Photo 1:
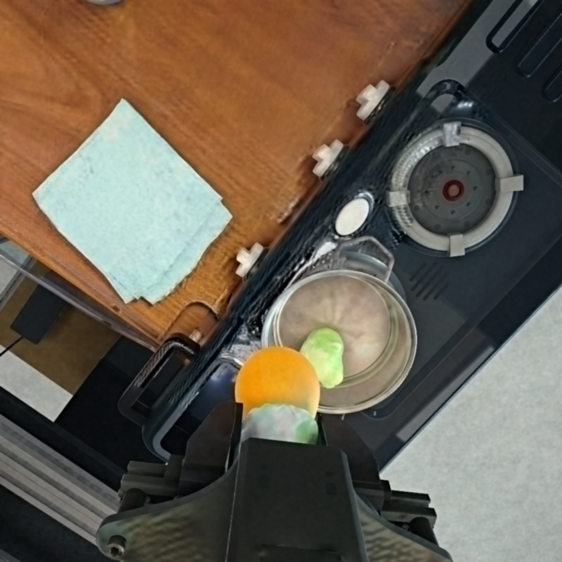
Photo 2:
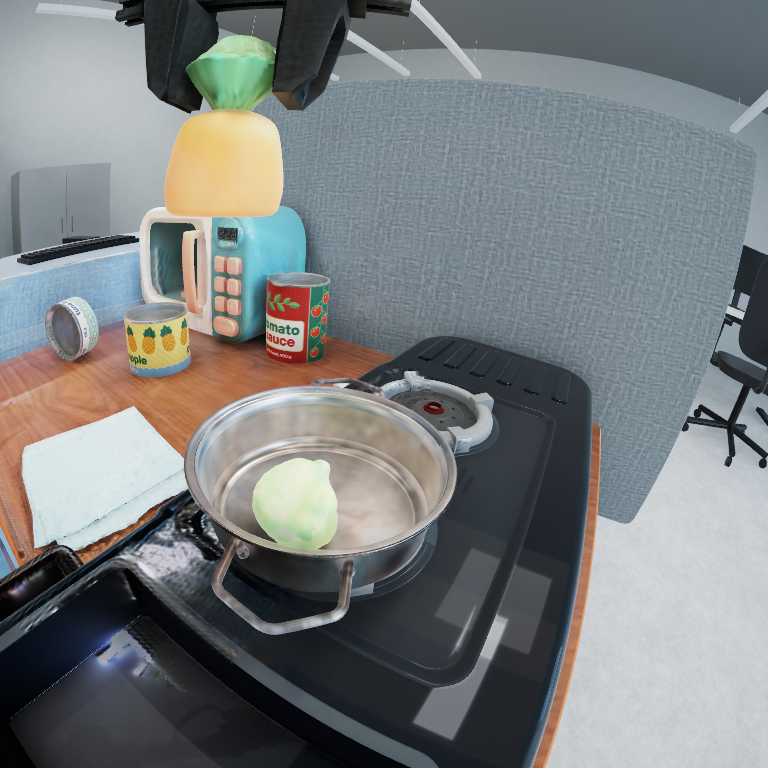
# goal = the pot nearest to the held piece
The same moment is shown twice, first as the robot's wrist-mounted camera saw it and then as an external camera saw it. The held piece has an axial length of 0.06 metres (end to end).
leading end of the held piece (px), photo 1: x=277, y=380
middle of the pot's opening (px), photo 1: x=338, y=345
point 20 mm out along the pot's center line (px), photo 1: x=342, y=358
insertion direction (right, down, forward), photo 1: [0.01, -0.27, 0.96]
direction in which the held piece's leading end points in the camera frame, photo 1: [-0.01, -0.29, 0.96]
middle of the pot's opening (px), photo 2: x=322, y=448
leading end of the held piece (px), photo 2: x=221, y=213
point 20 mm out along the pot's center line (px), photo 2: x=324, y=400
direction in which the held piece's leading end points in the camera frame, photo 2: [-0.14, 0.88, 0.45]
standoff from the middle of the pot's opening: 7.94 cm
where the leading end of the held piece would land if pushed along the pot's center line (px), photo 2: x=227, y=422
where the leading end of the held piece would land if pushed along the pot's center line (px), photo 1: x=280, y=321
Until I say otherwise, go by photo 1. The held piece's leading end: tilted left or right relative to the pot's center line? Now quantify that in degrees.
1° left
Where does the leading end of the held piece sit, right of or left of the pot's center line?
left
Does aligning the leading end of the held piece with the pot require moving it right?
yes
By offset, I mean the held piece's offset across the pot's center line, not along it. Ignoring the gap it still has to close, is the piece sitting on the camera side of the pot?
Yes
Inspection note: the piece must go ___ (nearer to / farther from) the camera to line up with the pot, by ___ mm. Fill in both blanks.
Farther from, 19.9 mm
